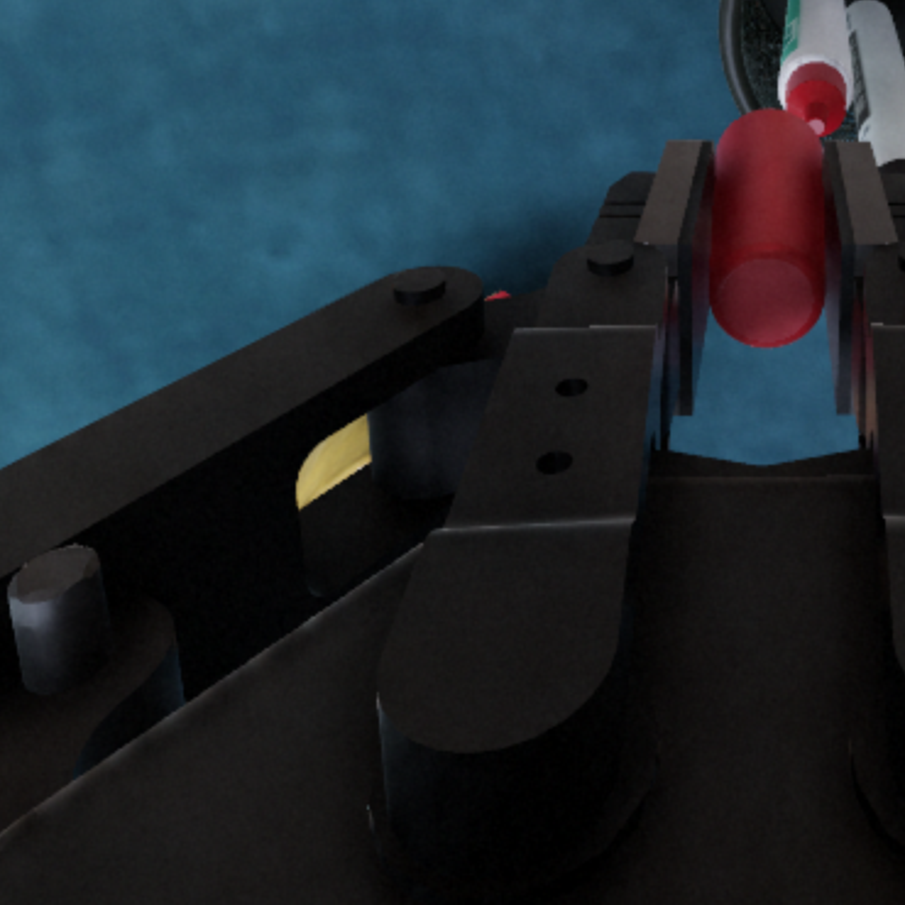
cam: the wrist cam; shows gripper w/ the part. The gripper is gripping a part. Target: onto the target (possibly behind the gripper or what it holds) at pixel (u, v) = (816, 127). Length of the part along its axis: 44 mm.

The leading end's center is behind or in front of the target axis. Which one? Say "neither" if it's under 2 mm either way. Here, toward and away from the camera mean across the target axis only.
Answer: in front

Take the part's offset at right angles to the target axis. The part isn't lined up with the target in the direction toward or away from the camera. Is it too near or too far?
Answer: Too near

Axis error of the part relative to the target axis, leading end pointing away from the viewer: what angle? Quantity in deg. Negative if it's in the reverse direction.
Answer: -1

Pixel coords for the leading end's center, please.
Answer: [769, 159]

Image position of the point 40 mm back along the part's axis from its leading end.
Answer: [767, 285]

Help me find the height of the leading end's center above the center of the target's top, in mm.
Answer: 33.0 mm

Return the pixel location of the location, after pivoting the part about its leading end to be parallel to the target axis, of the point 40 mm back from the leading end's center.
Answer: [767, 279]

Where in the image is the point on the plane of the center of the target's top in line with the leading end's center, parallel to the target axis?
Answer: [770, 94]
